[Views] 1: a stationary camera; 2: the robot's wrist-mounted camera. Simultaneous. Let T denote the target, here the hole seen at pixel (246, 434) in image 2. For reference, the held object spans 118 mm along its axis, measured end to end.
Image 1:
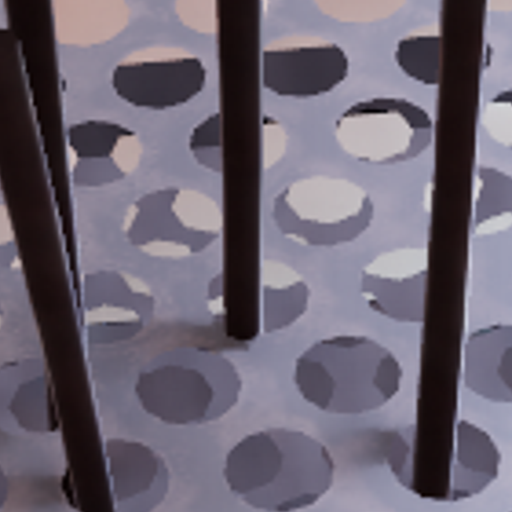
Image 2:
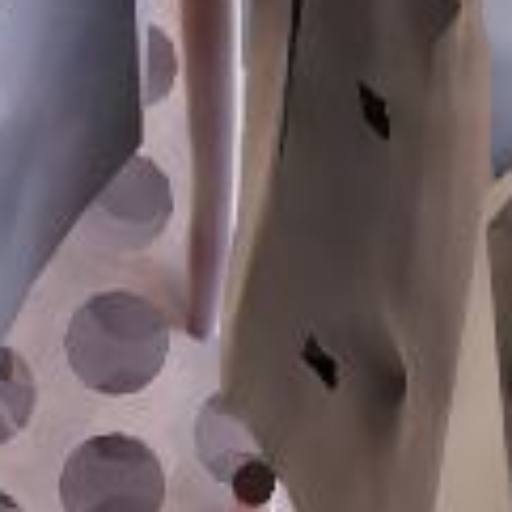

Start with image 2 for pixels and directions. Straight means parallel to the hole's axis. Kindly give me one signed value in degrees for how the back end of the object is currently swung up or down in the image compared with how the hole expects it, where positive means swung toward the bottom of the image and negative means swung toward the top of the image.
-3°
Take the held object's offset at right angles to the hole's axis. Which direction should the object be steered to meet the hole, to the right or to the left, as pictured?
It should be steered to the right.
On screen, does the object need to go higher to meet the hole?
No
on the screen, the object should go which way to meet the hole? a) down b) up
a
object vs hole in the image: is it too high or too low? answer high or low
high
